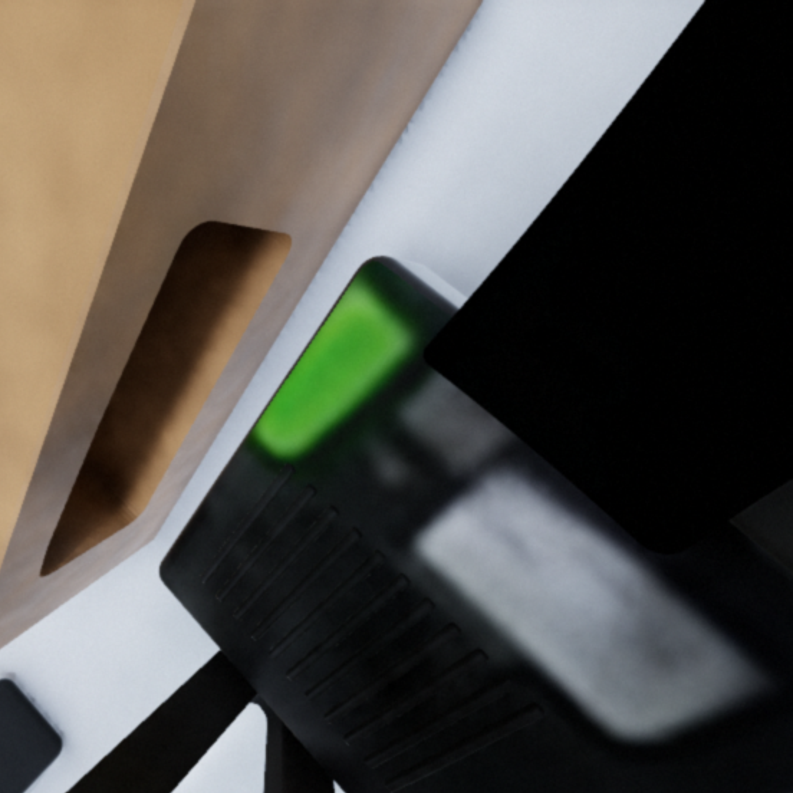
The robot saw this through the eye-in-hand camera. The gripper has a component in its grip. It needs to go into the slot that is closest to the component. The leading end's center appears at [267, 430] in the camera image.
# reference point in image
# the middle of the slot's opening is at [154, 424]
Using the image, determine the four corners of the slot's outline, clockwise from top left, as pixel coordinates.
[186, 215], [298, 235], [140, 517], [31, 586]

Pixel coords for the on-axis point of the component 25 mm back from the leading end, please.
[376, 535]

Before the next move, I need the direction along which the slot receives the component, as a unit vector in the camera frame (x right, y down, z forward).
[-0.74, -0.65, 0.18]

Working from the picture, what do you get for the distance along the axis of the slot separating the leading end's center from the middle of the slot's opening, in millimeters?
15.9

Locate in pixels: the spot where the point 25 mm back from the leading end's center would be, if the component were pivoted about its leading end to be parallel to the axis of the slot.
[379, 530]

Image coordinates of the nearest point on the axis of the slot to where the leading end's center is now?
[218, 485]

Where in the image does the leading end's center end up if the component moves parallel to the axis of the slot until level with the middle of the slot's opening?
[202, 372]

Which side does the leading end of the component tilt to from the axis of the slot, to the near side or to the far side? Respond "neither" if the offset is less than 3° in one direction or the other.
neither

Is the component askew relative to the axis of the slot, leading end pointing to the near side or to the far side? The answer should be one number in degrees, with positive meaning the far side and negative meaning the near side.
+2

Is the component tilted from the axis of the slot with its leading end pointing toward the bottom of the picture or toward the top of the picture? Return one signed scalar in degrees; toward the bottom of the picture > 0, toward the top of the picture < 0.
-2

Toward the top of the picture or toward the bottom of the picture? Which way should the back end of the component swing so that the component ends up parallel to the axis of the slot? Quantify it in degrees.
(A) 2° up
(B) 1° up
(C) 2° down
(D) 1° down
A

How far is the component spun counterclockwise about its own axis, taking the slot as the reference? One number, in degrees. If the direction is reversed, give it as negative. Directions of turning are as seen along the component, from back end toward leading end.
0
